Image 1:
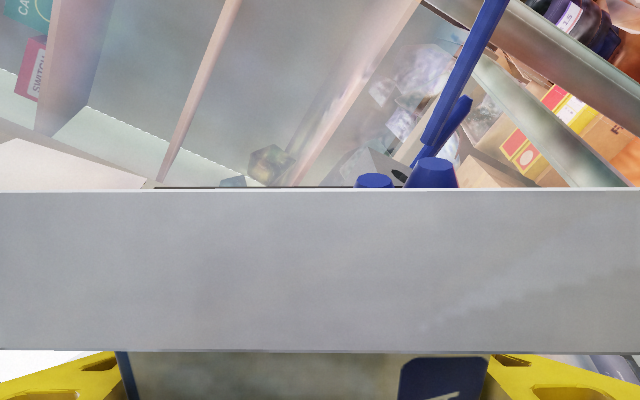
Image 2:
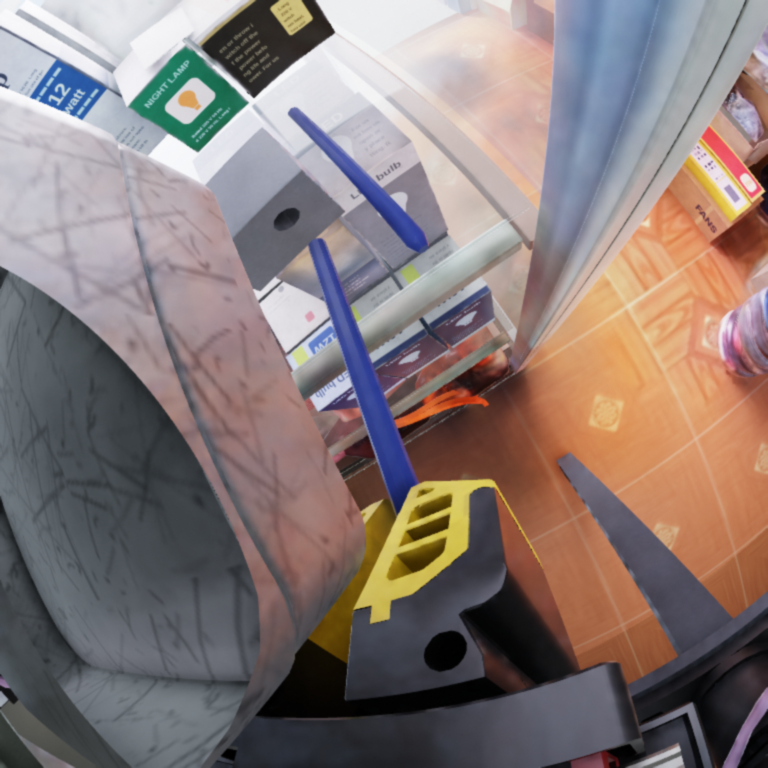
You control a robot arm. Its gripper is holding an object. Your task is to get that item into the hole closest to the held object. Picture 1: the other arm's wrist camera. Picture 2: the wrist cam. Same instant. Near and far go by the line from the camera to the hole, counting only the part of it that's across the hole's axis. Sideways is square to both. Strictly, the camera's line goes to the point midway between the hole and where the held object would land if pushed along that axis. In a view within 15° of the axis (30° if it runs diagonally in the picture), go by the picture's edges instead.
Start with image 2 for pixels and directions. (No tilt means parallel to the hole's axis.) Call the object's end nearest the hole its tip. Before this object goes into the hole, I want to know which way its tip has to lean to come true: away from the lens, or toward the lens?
Toward the lens
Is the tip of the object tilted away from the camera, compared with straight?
Yes
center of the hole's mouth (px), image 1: [402, 177]
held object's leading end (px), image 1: [427, 141]
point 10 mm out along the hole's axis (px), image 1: [413, 162]
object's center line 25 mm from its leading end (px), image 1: [448, 98]
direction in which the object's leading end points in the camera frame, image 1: [-0.25, 0.73, 0.64]
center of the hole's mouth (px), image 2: [286, 219]
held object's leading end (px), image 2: [316, 244]
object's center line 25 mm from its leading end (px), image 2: [331, 285]
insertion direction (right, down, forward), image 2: [-0.57, -0.80, 0.20]
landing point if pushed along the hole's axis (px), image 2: [294, 215]
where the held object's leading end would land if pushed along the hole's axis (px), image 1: [403, 175]
